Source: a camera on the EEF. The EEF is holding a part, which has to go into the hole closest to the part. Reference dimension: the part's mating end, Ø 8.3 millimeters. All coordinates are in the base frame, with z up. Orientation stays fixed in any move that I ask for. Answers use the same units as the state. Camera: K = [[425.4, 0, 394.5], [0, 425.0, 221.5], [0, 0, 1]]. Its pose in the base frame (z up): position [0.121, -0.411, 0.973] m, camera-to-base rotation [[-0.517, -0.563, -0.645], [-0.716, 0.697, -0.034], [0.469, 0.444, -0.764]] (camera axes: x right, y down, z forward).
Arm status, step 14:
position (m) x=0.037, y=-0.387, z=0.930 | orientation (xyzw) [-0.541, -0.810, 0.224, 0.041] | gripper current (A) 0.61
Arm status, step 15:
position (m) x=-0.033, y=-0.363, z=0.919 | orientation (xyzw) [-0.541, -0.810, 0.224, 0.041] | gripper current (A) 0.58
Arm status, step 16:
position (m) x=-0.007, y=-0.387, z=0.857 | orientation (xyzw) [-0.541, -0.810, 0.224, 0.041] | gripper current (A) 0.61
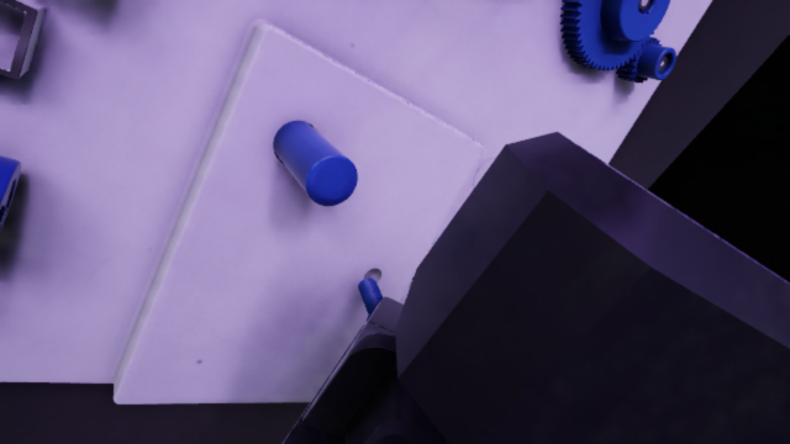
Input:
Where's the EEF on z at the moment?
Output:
0.857
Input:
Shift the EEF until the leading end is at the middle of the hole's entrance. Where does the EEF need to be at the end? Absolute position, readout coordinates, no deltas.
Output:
x=-0.013, y=-0.390, z=0.850
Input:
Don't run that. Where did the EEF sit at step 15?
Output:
x=-0.033, y=-0.363, z=0.919
